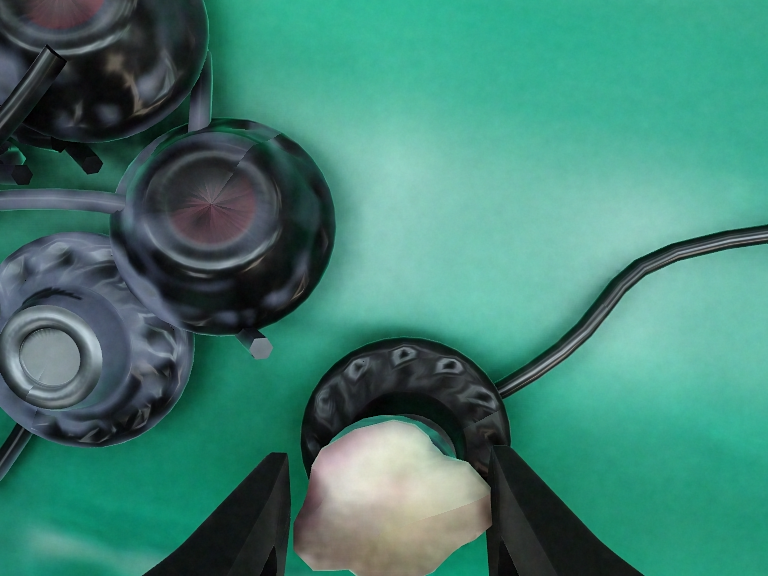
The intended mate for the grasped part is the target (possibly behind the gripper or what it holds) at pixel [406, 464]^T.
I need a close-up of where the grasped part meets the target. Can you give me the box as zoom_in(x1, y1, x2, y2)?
zoom_in(290, 336, 530, 576)
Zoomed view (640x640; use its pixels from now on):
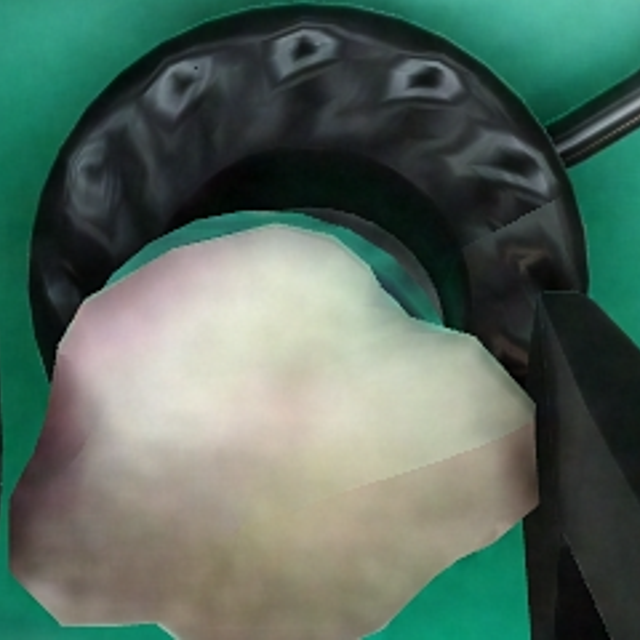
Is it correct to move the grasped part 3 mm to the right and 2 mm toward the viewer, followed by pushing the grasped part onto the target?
No. Swing the grasped part's tail end 3.2° toward the viewer, pivoting on its leading end. Then make that move, and slide it straight on.
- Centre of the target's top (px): [309, 342]
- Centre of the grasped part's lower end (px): [262, 397]
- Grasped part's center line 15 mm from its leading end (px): [257, 519]
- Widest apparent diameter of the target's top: 283 px
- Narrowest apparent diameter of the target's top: 269 px
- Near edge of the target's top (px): [309, 205]
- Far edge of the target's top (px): [309, 478]
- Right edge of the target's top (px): [451, 343]
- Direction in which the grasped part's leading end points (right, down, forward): [0.03, -0.17, 0.99]
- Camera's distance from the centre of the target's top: 12.5 cm
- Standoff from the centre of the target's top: 4 mm
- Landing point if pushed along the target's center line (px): [263, 371]
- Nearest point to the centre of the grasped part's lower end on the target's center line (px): [310, 368]
